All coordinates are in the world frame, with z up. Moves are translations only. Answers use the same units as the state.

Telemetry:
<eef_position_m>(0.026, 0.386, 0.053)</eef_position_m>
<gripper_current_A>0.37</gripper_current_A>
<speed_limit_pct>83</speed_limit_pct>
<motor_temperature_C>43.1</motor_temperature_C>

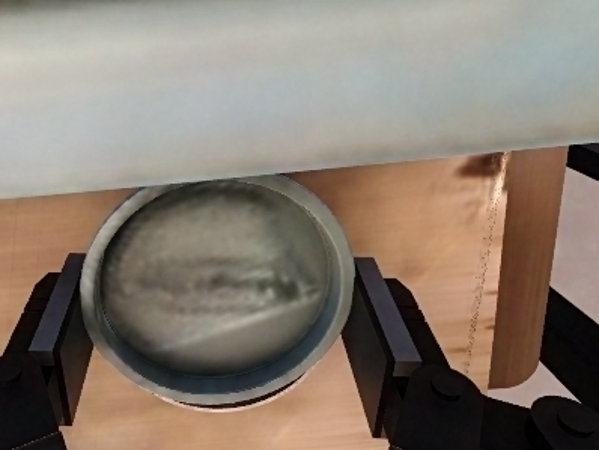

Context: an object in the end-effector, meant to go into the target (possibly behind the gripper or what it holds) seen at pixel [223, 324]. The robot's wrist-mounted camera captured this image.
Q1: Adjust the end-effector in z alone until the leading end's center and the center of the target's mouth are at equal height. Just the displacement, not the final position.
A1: (0.000, 0.000, -0.008)
